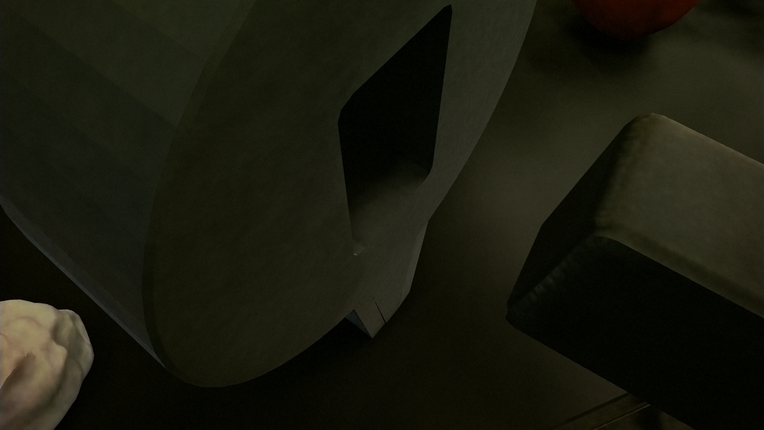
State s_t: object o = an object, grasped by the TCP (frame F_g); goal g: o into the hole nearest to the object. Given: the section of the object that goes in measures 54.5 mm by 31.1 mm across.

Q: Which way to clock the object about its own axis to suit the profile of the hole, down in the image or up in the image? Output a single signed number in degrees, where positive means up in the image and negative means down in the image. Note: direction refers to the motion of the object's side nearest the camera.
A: -1.2

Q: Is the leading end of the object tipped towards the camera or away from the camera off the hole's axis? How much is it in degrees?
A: towards, 9.6°

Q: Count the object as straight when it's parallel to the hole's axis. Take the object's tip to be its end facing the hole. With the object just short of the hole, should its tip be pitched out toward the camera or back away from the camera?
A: Back away from the camera

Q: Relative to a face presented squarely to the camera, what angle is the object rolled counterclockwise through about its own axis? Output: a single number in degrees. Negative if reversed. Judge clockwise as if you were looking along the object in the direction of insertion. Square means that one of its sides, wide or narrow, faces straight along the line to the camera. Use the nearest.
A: -34.2

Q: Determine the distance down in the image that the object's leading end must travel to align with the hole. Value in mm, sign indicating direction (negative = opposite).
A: 3.6

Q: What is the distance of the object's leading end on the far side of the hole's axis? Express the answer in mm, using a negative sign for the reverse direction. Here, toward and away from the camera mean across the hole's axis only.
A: 10.3

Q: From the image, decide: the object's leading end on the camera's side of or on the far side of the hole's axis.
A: far side

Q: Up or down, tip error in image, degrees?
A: Down 4.6°

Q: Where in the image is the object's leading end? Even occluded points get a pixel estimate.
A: (554, 226)

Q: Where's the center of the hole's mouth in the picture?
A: (396, 149)

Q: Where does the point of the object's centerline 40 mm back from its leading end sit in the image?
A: (736, 317)

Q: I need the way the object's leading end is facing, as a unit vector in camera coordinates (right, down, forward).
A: [-0.87, -0.46, 0.16]

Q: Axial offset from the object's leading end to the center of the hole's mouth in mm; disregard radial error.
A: 36.5 mm

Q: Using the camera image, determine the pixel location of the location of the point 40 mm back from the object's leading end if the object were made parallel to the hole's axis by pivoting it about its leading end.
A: (740, 338)

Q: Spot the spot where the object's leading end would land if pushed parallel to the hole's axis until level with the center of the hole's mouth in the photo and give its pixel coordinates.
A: (417, 144)
